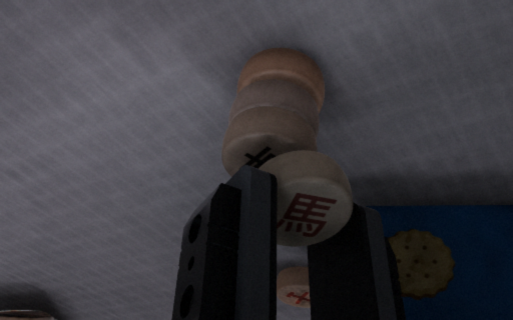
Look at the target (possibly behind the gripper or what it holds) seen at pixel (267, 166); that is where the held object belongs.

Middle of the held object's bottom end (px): [296, 185]
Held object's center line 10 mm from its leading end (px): [303, 214]
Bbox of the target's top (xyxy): [220, 134, 313, 193]
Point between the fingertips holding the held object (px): [293, 228]
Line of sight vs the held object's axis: 46°
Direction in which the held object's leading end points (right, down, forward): [-0.10, -0.67, 0.74]
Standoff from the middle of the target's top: 5.4 mm
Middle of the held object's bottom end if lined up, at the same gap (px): [264, 182]
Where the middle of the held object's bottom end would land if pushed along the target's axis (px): [297, 168]
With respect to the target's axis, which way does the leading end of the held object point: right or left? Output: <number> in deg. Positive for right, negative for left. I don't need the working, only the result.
-13
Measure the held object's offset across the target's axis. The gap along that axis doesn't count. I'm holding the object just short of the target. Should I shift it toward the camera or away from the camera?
I should shift it away from the camera.
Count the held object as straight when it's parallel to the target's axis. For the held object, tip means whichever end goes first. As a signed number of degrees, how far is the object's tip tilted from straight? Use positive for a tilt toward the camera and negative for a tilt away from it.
-10°
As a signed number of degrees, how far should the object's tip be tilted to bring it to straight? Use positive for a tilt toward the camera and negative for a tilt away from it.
+10°
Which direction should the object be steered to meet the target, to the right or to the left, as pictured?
It should be steered to the left.
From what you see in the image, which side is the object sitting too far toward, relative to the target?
The right
